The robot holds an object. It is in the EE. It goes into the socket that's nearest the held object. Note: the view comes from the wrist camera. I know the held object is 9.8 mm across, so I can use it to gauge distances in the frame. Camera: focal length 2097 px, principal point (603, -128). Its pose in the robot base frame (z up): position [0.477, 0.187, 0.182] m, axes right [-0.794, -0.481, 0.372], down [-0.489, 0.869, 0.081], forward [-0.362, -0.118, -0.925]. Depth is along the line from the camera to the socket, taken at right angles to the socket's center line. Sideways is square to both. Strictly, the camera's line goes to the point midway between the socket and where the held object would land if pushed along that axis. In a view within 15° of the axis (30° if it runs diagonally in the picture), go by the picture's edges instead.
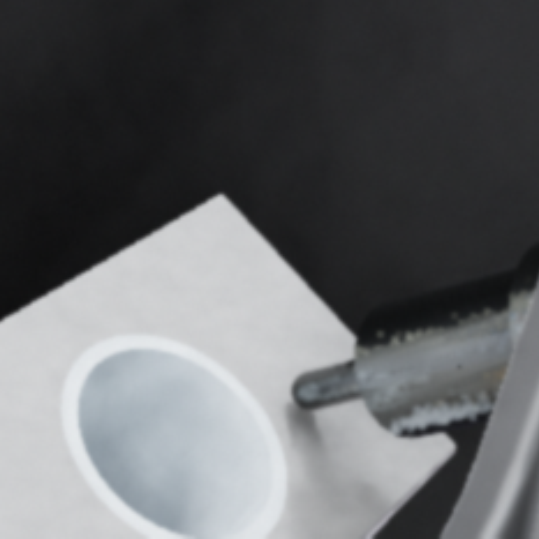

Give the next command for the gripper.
Swing the object's rear end 22° left and 15° away from the camera, pivoting on its leading end. Shift the object 3 mm left and 9 mm towards the camera. Then guide it straight in.

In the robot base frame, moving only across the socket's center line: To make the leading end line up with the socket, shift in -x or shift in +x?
+x

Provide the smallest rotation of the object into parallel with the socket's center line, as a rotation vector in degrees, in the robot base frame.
[22, 8, 12]

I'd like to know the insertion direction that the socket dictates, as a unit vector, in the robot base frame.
[0.00, 0.85, -0.53]

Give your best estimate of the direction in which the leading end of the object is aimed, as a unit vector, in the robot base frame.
[0.24, 0.56, -0.79]

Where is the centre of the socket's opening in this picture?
(177, 440)

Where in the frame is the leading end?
(297, 393)

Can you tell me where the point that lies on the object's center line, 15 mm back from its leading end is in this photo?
(477, 350)

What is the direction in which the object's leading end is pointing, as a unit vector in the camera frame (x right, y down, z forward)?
[-0.76, 0.31, 0.58]

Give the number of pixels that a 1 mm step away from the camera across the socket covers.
12.4

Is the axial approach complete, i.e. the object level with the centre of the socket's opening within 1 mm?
yes

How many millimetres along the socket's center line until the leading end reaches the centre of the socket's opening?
1 mm

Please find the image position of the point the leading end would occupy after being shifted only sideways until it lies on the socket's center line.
(185, 432)

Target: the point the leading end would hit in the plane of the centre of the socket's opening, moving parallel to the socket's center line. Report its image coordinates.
(290, 401)
